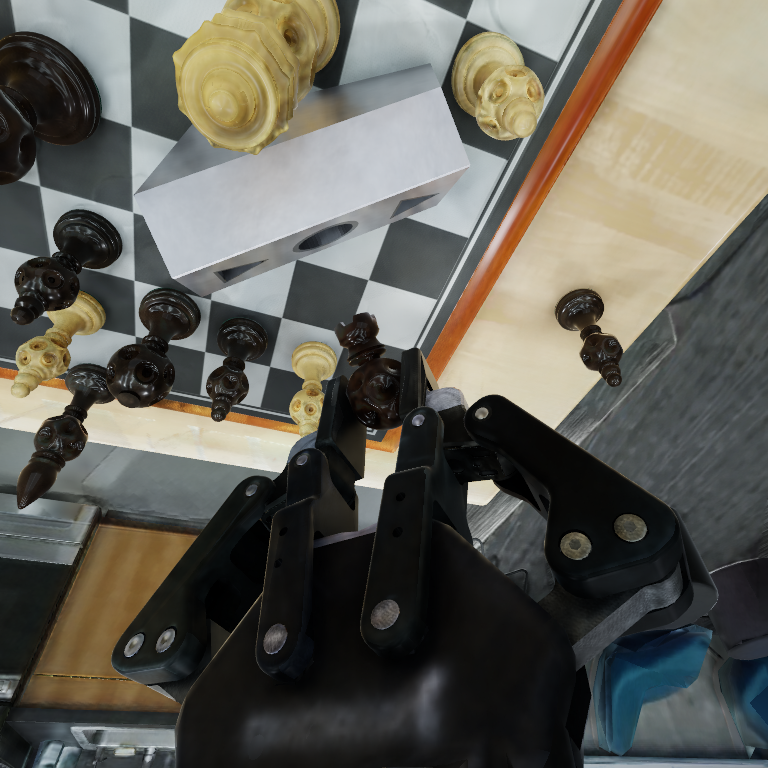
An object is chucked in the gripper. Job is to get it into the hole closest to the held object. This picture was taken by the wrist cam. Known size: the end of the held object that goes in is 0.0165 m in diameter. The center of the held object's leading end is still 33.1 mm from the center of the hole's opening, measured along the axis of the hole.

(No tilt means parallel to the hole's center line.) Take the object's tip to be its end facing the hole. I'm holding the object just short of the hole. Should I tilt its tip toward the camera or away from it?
Toward the camera.
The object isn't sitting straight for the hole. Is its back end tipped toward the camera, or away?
Toward
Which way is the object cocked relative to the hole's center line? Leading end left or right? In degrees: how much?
1 degree right
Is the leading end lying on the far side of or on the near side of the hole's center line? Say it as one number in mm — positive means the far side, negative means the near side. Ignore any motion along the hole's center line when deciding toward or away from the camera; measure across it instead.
-2.0
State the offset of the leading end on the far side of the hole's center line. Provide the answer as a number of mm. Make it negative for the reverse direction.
-2.0
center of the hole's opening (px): (325, 237)
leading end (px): (353, 321)
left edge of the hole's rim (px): (298, 248)
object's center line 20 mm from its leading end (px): (373, 368)
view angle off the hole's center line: 78 degrees
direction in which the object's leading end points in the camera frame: [-0.37, -0.92, 0.15]
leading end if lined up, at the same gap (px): (360, 318)
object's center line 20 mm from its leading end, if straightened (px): (374, 369)
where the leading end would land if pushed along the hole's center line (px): (318, 238)
